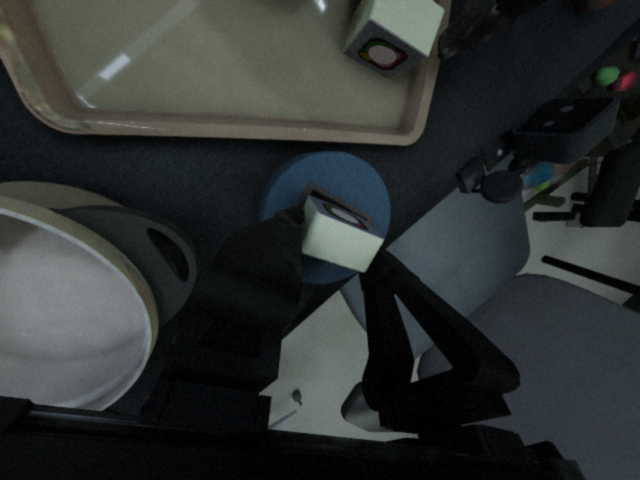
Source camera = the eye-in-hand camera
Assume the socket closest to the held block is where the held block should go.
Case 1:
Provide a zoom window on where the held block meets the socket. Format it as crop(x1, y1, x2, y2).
crop(250, 110, 400, 260)
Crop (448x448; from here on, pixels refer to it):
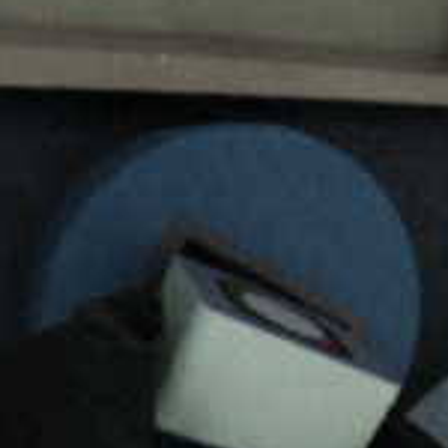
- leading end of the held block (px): x=236, y=333
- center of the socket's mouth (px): x=244, y=340
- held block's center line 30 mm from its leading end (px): x=270, y=393
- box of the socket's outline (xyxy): [126, 235, 352, 431]
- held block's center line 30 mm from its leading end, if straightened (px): x=297, y=381
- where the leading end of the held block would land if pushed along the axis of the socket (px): x=230, y=329

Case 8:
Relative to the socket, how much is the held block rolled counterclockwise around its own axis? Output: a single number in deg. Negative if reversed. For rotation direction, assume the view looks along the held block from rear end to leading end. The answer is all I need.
5.5

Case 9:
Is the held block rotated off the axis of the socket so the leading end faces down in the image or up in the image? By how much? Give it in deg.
up, 3.4°

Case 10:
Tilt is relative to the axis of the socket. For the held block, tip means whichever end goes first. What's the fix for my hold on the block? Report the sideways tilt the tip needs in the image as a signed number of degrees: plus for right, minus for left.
-8.7°

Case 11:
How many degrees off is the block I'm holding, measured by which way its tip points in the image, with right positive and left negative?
8.7°

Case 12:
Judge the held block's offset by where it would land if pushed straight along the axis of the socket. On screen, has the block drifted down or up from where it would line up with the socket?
Up

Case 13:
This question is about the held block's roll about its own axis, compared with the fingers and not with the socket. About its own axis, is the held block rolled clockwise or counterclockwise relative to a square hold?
counterclockwise
